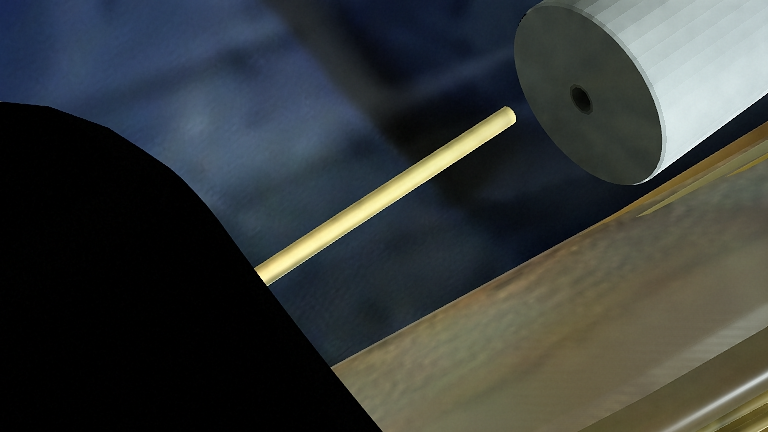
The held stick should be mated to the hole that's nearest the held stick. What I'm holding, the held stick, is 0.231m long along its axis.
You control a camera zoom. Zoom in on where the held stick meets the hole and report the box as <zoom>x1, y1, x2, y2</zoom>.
<zoom>390, 0, 640, 250</zoom>
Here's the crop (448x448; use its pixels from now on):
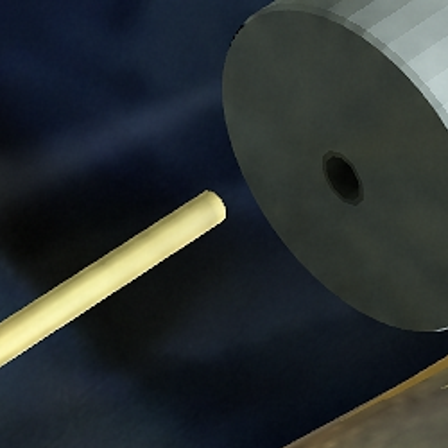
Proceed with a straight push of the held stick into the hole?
No. Tilt the held stick's tail end 5° away from the camera, pivoting on its leading end. Move the held stick 0.0053 m down in the image and 0.0035 m towards the camera. Then guide it straight in.
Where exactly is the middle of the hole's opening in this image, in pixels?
x=342, y=178
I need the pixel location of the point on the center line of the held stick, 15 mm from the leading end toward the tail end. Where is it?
x=109, y=276
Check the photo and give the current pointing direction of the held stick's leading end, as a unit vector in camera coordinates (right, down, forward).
[0.79, -0.54, 0.29]
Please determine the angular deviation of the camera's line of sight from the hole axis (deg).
59
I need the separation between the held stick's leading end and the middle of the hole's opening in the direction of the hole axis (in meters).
0.0126
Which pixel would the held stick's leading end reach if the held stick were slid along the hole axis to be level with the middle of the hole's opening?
x=301, y=147
